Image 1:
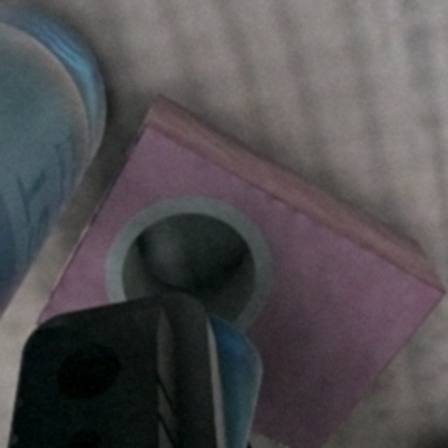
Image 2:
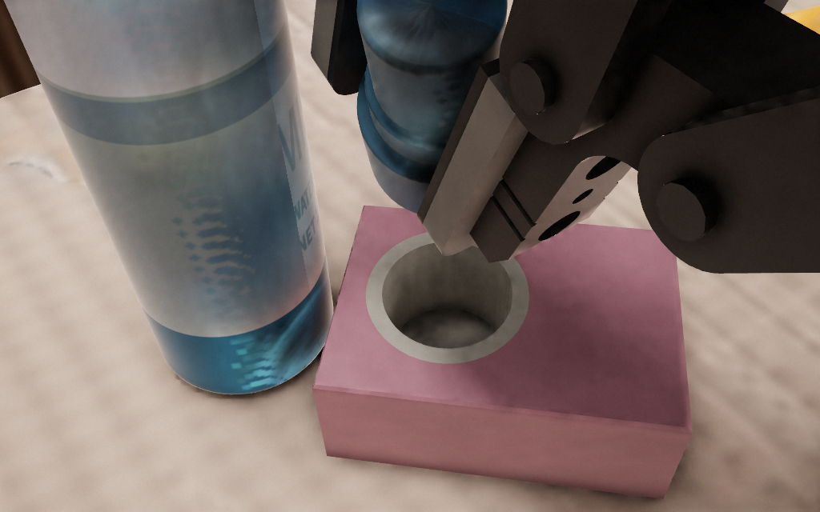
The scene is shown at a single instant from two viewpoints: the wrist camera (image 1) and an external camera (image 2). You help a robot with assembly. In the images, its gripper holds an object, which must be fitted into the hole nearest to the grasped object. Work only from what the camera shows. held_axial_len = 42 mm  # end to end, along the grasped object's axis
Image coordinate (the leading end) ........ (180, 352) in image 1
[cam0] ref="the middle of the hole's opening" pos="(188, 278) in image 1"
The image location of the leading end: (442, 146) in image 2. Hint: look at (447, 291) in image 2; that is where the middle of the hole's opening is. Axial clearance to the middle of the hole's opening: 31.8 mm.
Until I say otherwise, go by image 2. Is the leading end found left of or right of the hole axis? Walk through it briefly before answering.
Leading end at (442, 146), hole at (447, 291)
Gap along the axis ≈ 31.8 mm
Pushed straight in, it lands at (442, 276)
Its miss has a component of 4.9 px left
Scale that way ≈ 5.3 px/mm
Offset = 4.9 / 5.3 = 0.9 mm
Answer: left
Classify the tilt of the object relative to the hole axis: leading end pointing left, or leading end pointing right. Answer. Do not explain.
right
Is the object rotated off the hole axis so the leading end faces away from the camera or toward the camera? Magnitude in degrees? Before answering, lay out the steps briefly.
If it were straight, the object would be seen about 50° from end-on
It's seen about 25° from end-on
Its rear end leans 50 - 25 = 25° toward the camera, so its leading end points away from the camera
Answer: away, 25 degrees
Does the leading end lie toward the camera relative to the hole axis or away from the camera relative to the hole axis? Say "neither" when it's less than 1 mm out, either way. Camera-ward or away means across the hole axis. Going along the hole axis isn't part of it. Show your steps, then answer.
Image 2: leading end at (442, 146), hole at (447, 291)
Image 1: leading end at (180, 352), hole at (188, 278)
Let g be the gap along the axis, d the offset away from image 2's camera, and s the offset to the right in image 2
s ≈ -0.9 mm
In image 2 it looks 23.5 mm out along the axis: 0.64 g + 0.76 d = 23.5
In image 1 it looks 10.7 mm out along the axis: 0.45 g - 0.86 d + 0.24 s = 10.7
Solving: g = 31.9 mm, d = 4.0 mm
Answer: away
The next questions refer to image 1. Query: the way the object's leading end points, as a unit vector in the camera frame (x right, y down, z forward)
[0.22, -0.72, 0.66]
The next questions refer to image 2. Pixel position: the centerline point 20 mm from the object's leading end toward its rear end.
(437, 85)
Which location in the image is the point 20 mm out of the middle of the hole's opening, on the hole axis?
(447, 215)
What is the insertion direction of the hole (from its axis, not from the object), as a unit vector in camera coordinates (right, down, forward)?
[0.03, 0.68, 0.73]
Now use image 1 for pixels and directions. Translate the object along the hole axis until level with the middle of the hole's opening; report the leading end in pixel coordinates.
(191, 258)
